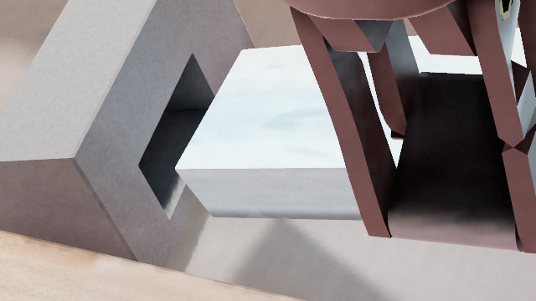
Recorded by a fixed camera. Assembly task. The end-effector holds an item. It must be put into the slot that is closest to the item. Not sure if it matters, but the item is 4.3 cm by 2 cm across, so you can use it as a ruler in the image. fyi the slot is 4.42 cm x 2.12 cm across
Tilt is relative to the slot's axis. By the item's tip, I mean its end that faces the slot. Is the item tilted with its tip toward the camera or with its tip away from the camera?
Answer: It's tilted 12° with its tip away from the camera.
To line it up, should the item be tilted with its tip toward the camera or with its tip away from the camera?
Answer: Tilt it 12° with its tip toward the camera.
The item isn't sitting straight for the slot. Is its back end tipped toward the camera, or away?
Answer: Toward
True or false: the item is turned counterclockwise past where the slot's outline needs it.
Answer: True
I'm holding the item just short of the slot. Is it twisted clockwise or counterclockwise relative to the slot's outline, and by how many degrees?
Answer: Counterclockwise, 3 degrees.
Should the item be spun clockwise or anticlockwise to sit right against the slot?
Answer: clockwise
